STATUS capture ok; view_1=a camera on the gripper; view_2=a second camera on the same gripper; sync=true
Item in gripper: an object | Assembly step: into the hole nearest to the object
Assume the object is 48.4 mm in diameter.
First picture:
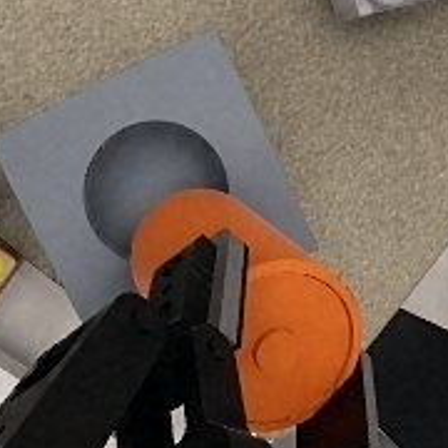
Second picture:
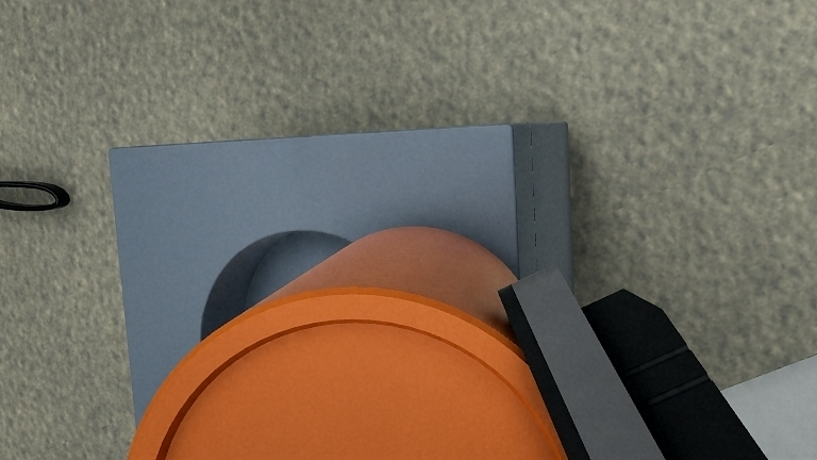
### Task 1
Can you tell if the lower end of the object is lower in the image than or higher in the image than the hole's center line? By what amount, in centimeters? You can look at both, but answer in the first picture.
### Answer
Lower, 2.19 cm

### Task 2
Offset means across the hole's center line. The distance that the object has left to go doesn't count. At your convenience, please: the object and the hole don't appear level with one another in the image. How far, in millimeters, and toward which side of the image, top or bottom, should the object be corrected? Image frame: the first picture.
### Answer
Toward the top, 21.9 mm

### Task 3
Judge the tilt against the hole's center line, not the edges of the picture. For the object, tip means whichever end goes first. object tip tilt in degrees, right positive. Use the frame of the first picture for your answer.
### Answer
-8.2

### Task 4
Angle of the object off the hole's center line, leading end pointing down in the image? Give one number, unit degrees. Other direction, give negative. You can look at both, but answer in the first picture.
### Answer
-11.3

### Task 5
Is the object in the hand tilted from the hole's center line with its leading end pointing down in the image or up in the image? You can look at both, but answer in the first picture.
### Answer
Up

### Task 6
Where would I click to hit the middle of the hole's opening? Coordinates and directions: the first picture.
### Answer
[156, 193]

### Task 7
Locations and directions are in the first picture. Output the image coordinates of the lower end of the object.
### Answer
[197, 254]

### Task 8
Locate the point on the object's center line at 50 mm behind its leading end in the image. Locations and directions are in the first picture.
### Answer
[240, 306]

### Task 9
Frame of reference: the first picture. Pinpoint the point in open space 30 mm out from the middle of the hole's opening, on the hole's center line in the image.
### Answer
[161, 195]

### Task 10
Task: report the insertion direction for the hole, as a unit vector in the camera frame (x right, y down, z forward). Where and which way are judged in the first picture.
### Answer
[-0.15, -0.18, 0.97]

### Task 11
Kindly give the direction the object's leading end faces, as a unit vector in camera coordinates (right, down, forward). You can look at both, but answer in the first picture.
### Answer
[-0.28, -0.36, 0.89]

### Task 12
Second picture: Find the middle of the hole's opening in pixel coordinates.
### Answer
[308, 353]

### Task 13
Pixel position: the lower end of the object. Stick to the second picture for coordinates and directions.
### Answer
[415, 350]

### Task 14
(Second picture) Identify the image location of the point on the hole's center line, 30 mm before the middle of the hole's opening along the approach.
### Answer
[236, 399]

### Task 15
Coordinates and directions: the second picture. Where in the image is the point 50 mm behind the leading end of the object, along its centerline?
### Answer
[389, 432]

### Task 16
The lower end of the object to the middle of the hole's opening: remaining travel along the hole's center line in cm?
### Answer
0.61 cm

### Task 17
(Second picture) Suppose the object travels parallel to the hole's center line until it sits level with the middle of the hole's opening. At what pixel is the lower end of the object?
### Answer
[424, 342]

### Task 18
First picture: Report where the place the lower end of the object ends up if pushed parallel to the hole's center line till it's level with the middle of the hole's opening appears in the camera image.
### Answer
[195, 252]
